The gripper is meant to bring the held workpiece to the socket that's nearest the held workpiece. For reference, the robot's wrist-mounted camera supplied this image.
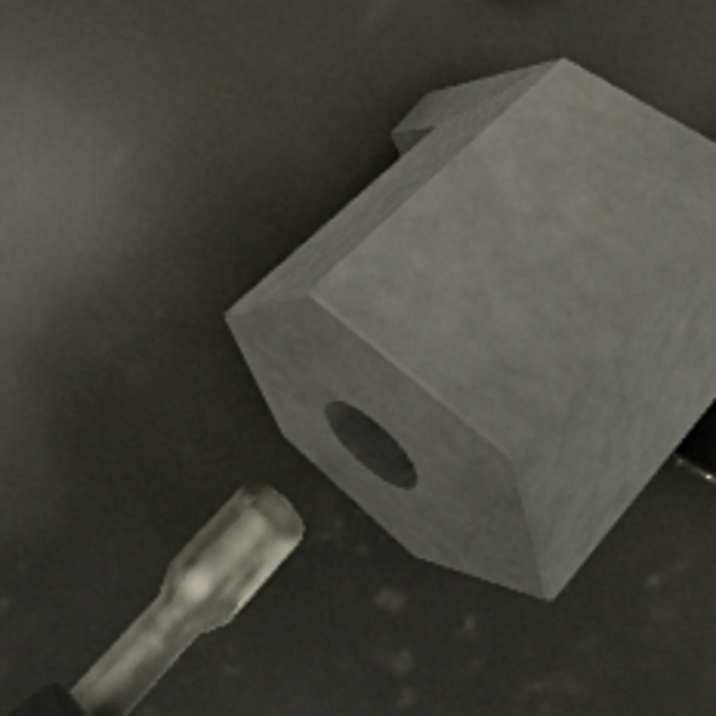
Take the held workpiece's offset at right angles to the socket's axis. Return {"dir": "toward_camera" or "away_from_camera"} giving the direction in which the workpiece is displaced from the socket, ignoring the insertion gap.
{"dir": "away_from_camera"}
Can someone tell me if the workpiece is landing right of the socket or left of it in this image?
It's landing left of it.
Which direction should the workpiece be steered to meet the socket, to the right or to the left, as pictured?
It should be steered to the right.
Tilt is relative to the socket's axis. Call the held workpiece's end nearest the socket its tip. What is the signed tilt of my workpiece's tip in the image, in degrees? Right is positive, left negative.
-2°
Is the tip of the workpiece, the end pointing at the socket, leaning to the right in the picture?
No
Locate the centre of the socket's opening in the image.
[369, 444]
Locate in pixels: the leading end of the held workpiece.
[278, 504]
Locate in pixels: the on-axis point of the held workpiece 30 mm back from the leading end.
[132, 665]
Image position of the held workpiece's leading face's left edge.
[250, 477]
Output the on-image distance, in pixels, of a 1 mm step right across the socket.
7.1
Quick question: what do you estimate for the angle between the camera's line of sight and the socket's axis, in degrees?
70°
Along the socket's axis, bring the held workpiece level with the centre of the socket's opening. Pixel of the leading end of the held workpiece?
[346, 435]
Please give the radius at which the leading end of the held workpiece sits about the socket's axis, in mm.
5 mm
